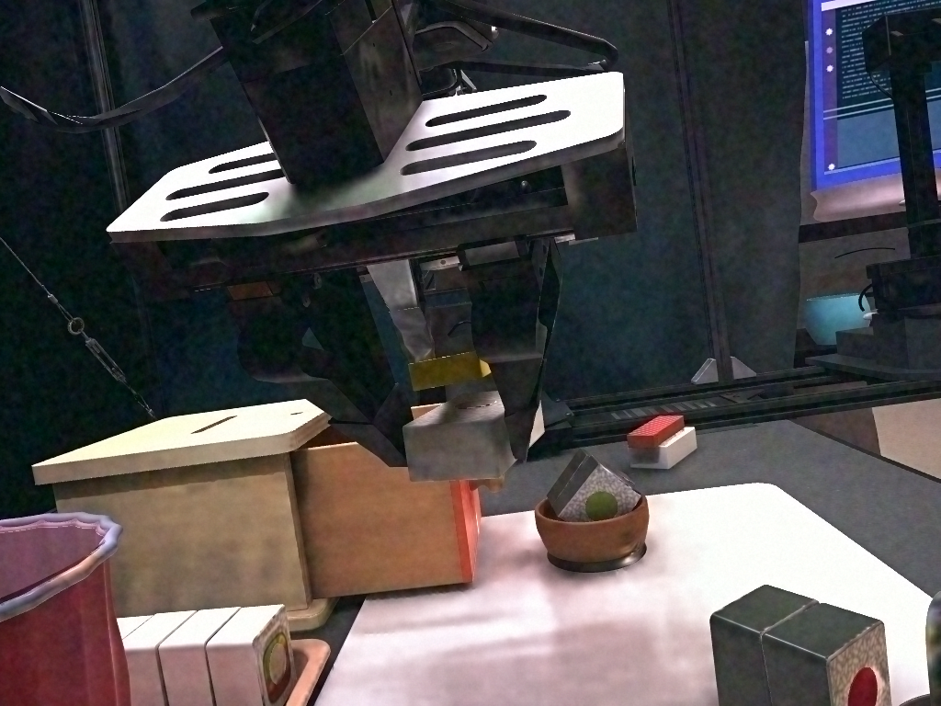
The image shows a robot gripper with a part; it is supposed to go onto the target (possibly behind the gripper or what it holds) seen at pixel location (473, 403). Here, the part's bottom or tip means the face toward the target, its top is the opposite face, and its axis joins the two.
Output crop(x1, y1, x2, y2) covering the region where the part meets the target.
crop(340, 290, 590, 540)
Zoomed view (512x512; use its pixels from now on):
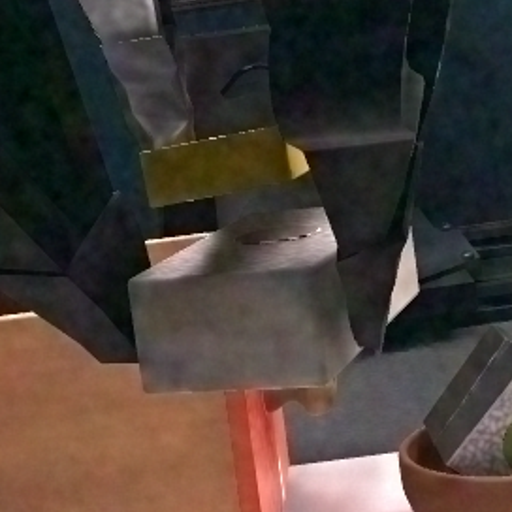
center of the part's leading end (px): [248, 184]
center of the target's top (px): [274, 233]
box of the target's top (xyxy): [111, 195, 408, 280]
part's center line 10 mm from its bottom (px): [238, 134]
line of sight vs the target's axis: 81 degrees
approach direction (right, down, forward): [0.14, 0.99, 0.08]
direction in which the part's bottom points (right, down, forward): [0.19, 0.98, 0.00]
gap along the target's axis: 10.3 mm
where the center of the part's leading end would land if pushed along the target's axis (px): [256, 235]
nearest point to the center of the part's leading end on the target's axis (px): [266, 181]
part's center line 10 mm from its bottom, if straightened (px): [241, 133]

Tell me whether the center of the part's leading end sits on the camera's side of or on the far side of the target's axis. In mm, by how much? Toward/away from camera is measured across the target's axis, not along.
Can't tell exactly from this view: probably between 1.0 mm to the camera's side and 9.0 mm to the far side. A closer look or another angle would help.

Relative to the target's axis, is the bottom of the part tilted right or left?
right

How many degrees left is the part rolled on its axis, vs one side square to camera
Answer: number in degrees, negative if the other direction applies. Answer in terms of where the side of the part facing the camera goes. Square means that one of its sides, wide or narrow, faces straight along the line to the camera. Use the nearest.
8

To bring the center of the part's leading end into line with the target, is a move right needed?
yes

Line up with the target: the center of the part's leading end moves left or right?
right

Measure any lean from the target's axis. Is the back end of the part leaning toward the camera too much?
No

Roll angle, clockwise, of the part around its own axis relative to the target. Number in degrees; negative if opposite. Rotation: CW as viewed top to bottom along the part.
-13

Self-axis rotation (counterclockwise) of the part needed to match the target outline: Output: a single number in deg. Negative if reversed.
-13
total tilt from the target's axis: 5 degrees
